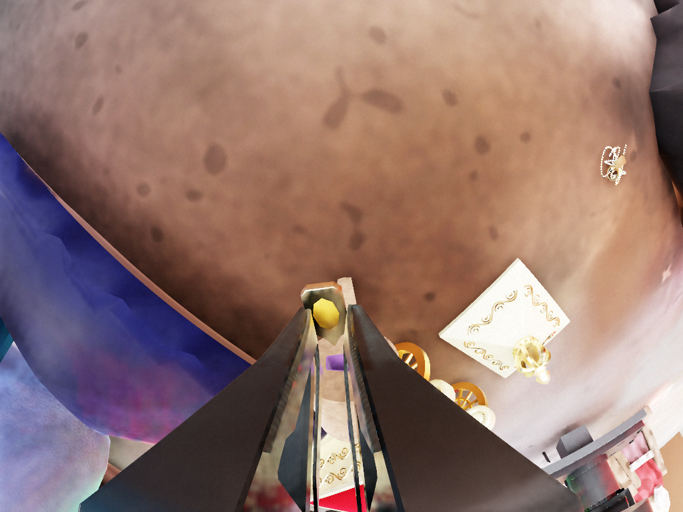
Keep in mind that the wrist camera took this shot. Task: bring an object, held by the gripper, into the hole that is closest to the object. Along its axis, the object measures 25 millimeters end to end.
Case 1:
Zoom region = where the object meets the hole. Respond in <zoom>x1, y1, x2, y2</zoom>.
<zoom>230, 250, 470, 490</zoom>
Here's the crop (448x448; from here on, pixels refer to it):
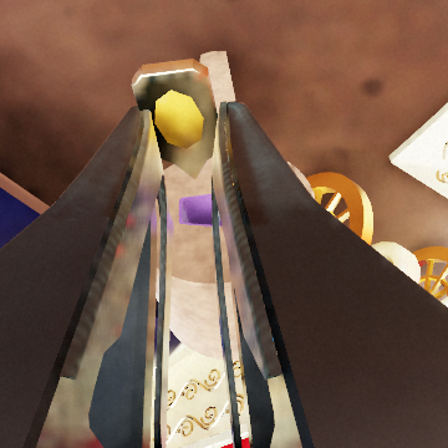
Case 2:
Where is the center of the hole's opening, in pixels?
(221, 208)
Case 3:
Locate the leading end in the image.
(195, 175)
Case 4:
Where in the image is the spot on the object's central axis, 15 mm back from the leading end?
(180, 114)
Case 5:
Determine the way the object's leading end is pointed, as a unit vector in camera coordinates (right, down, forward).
[0.16, 0.84, 0.51]
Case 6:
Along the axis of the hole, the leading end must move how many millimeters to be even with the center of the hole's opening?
23 mm
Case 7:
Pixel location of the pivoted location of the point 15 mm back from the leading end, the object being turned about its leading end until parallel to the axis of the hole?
(179, 111)
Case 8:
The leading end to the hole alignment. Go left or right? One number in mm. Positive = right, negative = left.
+3
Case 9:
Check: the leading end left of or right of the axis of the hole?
Left
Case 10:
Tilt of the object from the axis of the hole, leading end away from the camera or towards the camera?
Away
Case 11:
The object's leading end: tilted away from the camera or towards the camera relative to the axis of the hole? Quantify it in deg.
3° away
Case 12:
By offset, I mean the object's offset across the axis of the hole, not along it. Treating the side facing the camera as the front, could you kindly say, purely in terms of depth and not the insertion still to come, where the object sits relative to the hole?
In front of it
